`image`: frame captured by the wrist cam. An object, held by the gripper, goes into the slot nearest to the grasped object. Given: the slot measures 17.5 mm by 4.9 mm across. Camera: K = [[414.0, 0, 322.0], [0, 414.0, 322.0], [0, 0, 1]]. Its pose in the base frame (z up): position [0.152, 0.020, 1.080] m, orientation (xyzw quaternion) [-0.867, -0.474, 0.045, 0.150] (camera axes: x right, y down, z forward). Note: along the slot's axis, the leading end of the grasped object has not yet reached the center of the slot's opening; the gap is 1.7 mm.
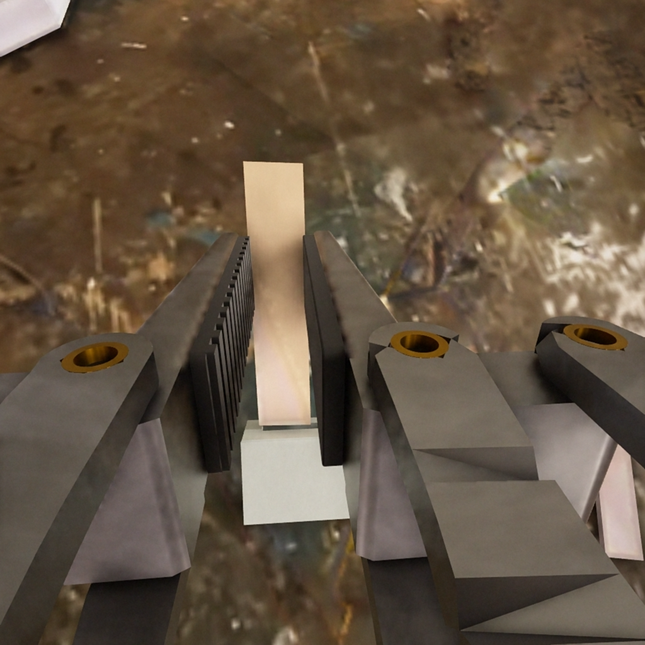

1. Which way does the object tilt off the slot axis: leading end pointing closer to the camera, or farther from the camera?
farther

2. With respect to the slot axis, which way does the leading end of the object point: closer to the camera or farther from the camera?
farther

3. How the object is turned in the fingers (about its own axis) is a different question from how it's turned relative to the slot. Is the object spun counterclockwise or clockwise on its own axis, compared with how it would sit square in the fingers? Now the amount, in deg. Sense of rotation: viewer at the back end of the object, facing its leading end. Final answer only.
2° clockwise

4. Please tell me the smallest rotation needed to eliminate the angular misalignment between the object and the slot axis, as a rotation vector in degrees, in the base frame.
[-2, -3, -1]

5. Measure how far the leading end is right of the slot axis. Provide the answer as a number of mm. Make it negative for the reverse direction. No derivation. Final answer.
-2

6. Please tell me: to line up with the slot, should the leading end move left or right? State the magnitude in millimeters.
2 mm right

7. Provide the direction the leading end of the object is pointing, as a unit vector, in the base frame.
[0.77, -0.44, -0.46]

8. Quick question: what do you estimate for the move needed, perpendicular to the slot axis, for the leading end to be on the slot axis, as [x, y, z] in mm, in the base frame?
[0.2, 1.9, -1.8]

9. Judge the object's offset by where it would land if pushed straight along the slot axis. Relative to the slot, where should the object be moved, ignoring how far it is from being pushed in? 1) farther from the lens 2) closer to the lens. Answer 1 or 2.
1

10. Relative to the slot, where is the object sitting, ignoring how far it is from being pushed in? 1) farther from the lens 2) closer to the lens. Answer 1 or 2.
2
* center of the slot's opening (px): [291, 426]
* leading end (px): [285, 423]
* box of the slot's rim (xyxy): [261, 422, 320, 430]
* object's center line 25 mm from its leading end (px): [282, 341]
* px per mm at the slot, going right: 3.3
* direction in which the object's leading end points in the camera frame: [0.02, 0.98, 0.17]
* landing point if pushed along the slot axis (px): [285, 429]
